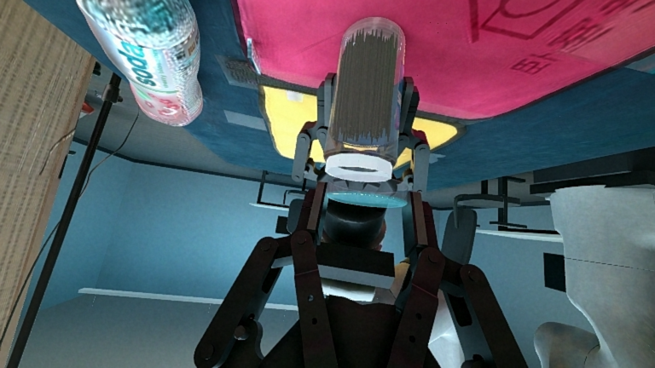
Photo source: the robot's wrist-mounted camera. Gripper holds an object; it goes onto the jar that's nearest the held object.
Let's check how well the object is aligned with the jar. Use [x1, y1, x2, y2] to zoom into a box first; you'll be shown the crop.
[260, 90, 440, 270]
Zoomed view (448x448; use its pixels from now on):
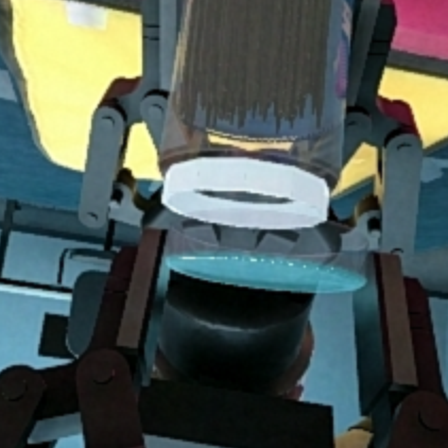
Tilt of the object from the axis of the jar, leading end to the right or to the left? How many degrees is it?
Left, 1°
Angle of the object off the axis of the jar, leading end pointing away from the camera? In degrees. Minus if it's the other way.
1
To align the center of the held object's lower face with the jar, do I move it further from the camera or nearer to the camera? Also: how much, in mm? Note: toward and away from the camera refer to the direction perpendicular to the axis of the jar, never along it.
Hard to tell from this view: somewhere between 3.0 mm nearer and 9.0 mm further. A closer look or another angle would help.
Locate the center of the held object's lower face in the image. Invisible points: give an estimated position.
(265, 235)
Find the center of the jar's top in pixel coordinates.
(242, 211)
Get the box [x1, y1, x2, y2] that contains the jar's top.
[162, 188, 325, 229]
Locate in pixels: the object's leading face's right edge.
(366, 244)
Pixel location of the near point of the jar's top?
(242, 189)
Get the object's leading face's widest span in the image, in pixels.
200 px
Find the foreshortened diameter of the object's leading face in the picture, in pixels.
43 px
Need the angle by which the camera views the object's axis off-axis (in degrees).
78°
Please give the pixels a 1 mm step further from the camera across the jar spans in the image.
0.8
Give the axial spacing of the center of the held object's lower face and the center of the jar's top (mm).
7.1 mm
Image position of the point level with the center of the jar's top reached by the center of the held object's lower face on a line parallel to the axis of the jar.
(268, 210)
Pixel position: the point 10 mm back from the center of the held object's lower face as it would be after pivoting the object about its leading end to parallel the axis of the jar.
(262, 269)
